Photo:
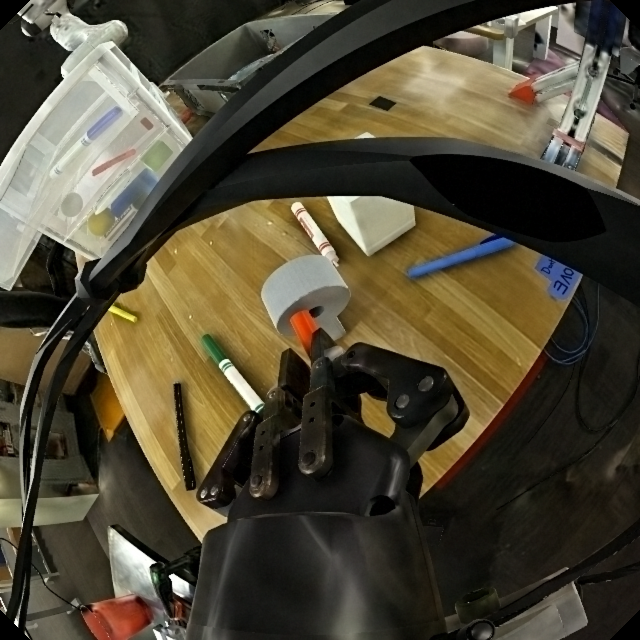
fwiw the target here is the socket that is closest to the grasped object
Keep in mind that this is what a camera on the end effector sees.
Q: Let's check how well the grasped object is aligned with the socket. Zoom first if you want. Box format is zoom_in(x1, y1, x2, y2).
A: zoom_in(240, 250, 360, 370)
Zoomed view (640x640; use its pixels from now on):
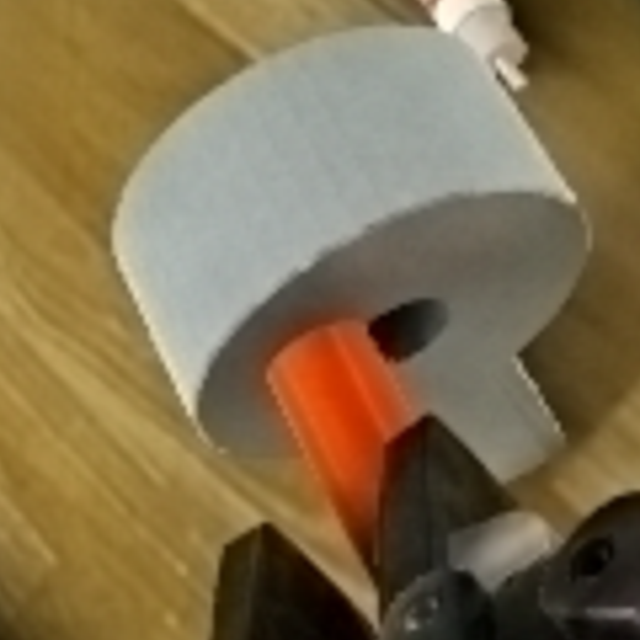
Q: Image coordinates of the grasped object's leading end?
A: (316, 352)
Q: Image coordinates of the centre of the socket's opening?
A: (398, 335)
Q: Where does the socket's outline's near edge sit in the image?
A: (387, 311)
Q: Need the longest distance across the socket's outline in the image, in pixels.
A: 119
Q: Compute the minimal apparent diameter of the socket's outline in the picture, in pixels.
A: 51
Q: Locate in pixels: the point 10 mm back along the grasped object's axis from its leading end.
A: (349, 416)
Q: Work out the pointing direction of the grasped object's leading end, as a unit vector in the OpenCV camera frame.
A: [-0.45, -0.83, 0.34]
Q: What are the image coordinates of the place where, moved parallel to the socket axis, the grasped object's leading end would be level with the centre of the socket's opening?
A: (300, 321)
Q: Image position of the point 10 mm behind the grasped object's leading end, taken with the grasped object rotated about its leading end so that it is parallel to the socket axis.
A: (349, 414)
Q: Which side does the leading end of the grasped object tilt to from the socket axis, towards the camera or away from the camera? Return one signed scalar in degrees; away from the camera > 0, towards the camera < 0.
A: -4
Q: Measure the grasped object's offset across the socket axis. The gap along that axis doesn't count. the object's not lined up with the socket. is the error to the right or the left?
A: to the left
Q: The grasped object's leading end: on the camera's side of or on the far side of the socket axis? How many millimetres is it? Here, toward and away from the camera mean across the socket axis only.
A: 18.4 mm to the camera's side
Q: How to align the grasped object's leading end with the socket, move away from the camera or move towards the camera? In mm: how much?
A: 18.4 mm away
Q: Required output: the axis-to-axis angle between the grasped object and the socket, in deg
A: 4
